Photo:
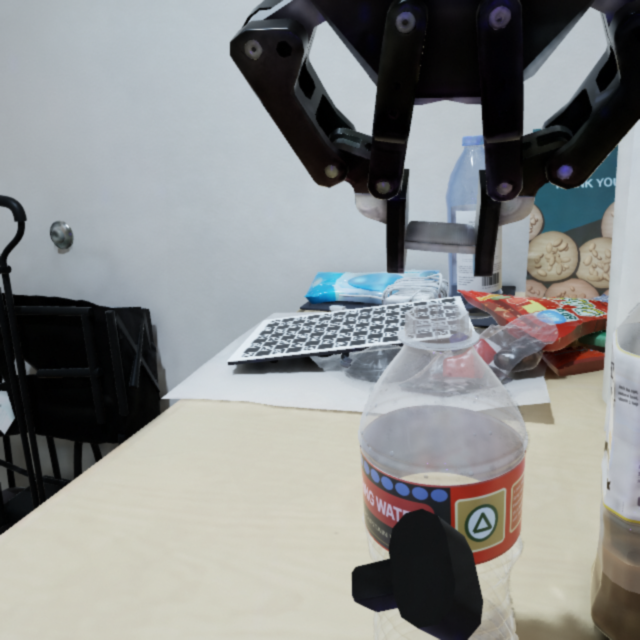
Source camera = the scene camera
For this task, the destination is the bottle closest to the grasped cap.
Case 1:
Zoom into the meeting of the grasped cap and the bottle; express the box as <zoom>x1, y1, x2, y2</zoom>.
<zoom>340, 180, 520, 360</zoom>
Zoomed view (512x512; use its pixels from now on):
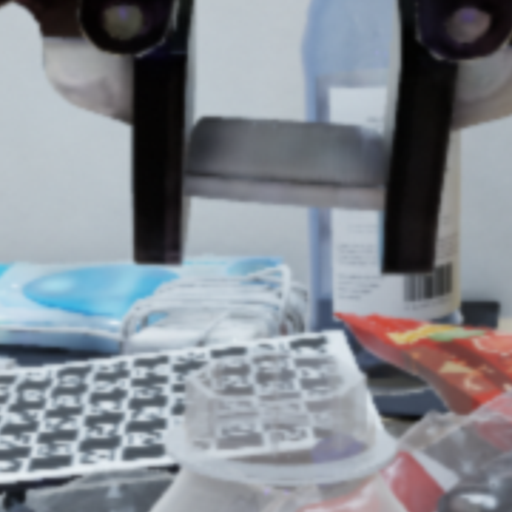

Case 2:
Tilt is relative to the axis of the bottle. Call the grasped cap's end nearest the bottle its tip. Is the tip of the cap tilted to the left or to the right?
The tip is tilted to the left.

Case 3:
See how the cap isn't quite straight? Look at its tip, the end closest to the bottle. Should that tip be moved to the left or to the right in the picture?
Right

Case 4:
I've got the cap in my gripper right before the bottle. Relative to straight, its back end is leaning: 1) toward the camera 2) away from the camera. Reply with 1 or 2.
2

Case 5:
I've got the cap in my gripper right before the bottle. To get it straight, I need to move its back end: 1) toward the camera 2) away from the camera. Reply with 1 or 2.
1

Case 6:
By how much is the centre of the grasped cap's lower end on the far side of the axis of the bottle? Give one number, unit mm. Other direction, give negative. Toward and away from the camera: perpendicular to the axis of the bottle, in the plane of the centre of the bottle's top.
14.8

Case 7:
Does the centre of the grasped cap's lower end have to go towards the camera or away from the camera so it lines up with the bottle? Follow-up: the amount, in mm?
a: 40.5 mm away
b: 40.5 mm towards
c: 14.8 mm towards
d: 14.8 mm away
c
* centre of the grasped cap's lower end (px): (283, 207)
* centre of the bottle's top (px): (274, 375)
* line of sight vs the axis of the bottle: 74°
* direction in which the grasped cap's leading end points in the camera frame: [-0.02, 0.98, 0.17]
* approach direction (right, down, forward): [0.08, 0.96, 0.29]
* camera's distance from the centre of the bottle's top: 22.5 cm

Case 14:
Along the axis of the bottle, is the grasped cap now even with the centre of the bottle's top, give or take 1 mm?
no
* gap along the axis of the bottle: 20.2 mm
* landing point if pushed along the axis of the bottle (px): (286, 346)
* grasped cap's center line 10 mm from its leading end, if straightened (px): (282, 136)
